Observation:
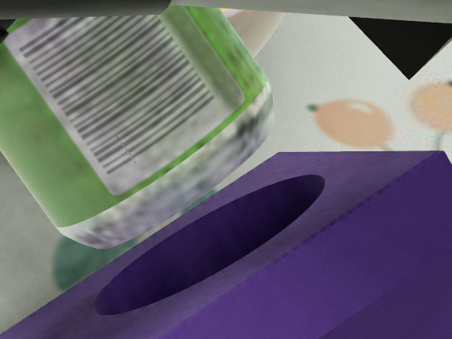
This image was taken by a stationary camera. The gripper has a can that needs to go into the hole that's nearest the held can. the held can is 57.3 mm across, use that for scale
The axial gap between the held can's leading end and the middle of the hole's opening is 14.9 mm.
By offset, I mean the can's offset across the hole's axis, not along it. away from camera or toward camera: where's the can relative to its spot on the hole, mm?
toward camera, 2.1 mm
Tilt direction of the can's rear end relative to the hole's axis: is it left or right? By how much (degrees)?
left, 5°
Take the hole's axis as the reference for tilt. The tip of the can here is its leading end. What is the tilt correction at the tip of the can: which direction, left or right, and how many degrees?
Left, 5°
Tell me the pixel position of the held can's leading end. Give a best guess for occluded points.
[184, 184]
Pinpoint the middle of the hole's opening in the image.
[208, 243]
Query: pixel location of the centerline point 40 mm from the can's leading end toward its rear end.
[80, 37]
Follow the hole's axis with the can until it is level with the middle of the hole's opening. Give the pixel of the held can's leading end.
[216, 241]
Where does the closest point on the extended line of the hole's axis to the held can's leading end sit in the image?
[175, 187]
